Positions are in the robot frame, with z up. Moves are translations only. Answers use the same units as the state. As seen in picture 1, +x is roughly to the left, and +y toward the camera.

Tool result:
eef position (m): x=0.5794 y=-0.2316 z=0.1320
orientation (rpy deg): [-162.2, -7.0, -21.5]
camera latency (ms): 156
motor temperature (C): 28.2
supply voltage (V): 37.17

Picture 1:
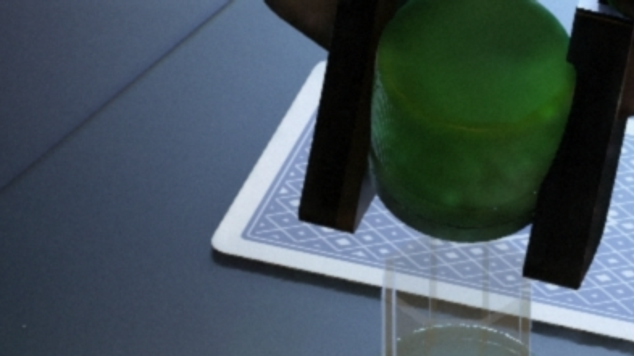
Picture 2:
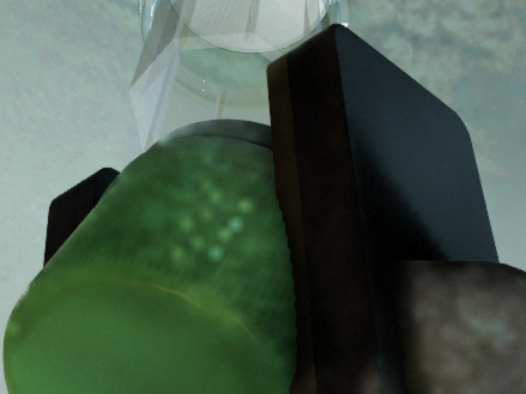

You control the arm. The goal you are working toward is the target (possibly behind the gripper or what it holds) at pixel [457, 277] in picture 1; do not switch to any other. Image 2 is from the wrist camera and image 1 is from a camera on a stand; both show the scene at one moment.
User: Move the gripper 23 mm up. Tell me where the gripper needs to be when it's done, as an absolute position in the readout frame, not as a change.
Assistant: x=0.5794 y=-0.2316 z=0.1550
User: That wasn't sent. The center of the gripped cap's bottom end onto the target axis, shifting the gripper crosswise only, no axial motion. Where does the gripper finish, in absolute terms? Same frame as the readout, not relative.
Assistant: x=0.5808 y=-0.2269 z=0.1320
